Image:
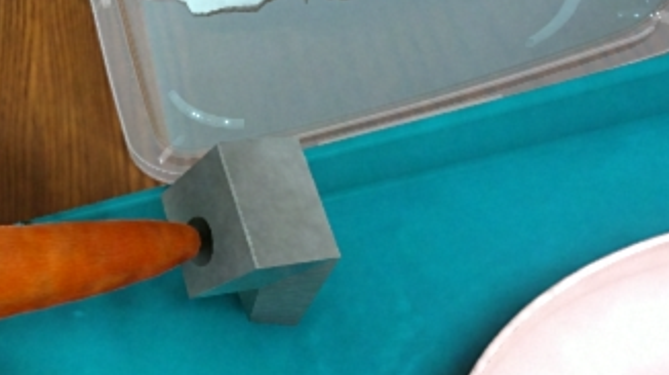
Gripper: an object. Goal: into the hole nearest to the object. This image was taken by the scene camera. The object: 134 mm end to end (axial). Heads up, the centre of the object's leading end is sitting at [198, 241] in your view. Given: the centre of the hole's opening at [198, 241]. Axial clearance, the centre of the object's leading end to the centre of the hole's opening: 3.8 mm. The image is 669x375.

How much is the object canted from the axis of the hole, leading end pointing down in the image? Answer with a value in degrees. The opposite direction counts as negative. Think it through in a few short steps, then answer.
Leading end at [198, 241]
50 mm back along its center line: [11, 263]
If it were straight, that would be at [11, 264]
The difference has a component of 1.4 px up in the image
At about 4.26 px/mm, that's 1.4 / 4.26 = 0.3 mm
Its back end leans asin(0.3 / 50) = 0° that way
Answer: 0

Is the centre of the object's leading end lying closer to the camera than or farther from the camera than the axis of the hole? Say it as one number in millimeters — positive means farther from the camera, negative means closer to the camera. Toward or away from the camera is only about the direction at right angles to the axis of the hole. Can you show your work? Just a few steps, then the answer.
Leading end at [198, 241], hole at [198, 241]
Gap along the axis ≈ 3.8 mm
Pushed straight in, it lands at [211, 239]
Its miss has a component of 13.0 px closer to the camera
Scale that way ≈ 2.37 px/mm
Offset = 13.0 / 2.37 = 5.5 mm
Answer: -5.5
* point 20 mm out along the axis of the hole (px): [131, 250]
